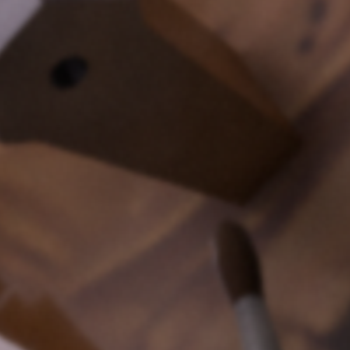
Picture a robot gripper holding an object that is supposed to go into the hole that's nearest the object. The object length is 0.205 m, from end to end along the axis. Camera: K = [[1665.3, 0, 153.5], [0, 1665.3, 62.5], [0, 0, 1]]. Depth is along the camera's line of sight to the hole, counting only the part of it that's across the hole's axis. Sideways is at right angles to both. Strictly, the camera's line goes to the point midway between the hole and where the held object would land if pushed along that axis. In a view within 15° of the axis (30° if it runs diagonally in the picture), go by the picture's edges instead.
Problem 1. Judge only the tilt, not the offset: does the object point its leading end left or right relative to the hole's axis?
right
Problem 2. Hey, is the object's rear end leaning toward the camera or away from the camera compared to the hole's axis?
toward
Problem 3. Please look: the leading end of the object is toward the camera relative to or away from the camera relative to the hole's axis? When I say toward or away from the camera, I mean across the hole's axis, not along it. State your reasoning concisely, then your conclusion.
Leading end at [224, 218], hole at [68, 72]
Gap along the axis ≈ 34.6 mm
Pushed straight in, it lands at [125, 71]
Its miss has a component of 30.2 px away from the camera
Scale that way ≈ 4.17 px/mm
Offset = 30.2 / 4.17 = 7.2 mm
Answer: away
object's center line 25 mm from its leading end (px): [260, 342]
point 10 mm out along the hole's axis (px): [94, 113]
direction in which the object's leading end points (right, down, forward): [-0.16, -0.60, 0.78]
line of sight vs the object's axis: 44°
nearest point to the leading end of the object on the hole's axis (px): [164, 223]
